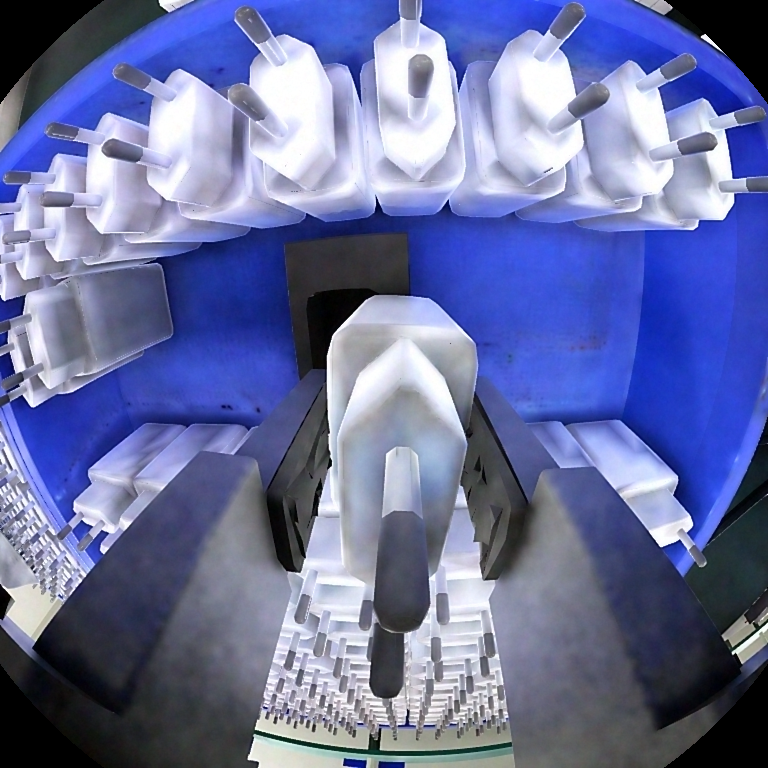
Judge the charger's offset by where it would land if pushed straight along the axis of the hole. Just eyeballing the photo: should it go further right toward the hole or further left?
It should go further left.
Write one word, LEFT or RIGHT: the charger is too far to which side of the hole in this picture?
RIGHT
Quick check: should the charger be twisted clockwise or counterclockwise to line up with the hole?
counterclockwise
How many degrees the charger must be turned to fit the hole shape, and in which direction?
6° counterclockwise
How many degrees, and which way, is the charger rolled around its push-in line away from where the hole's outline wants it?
6° clockwise.
